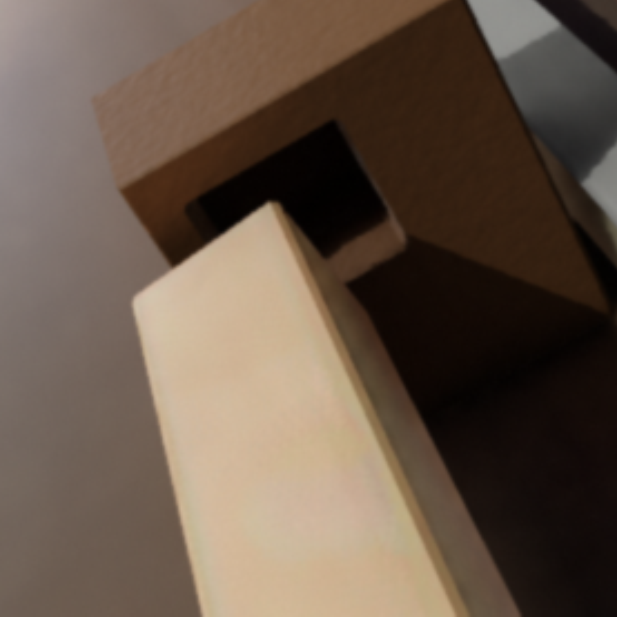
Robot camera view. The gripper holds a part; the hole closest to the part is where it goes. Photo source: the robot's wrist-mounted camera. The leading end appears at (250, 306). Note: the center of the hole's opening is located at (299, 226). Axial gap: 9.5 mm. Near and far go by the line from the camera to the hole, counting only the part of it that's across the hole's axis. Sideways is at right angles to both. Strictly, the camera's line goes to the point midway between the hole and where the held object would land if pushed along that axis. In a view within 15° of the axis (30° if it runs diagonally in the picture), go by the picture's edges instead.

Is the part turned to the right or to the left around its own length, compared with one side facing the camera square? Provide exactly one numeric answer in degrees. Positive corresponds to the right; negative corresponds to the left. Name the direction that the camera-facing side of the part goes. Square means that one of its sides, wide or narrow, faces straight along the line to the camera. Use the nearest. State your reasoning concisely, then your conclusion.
Across its leading end, its midline runs from (180, 354) to (322, 256)
Square to the camera, that would run from (168, 336) to (333, 275)
So it's rolled about 17° to the left
So: -17
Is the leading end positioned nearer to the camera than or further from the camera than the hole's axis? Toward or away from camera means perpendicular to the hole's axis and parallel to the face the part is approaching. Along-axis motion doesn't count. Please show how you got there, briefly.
Leading end at (250, 306), hole at (299, 226)
Gap along the axis ≈ 9.5 mm
Pushed straight in, it lands at (239, 278)
Its miss has a component of 22.3 px further from the camera
Scale that way ≈ 4.2 px/mm
Offset = 22.3 / 4.2 = 5.3 mm
So: further
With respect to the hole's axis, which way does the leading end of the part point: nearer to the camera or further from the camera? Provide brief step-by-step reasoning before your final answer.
If it were straight, the part would be seen about 37° from end-on
It's seen about 35° from end-on
Its rear end leans 37 - 35 = 2° nearer to the camera, so its leading end points further from the camera
So: further
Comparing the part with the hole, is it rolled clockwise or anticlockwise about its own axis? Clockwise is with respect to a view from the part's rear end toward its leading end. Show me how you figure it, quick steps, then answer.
Across its leading end, its midline runs from (180, 354) to (322, 256)
Matched to the hole, that would run from (175, 348) to (327, 263)
So it's rolled about 7° anticlockwise
So: anticlockwise
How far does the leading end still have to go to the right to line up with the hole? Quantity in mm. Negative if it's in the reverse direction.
+14.9
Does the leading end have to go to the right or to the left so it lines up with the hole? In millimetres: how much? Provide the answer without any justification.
right, 14.9 mm
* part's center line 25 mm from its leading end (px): (280, 384)
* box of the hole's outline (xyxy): [180, 115, 411, 331]
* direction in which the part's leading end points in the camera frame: [-0.16, -0.40, 0.90]
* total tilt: 2 deg
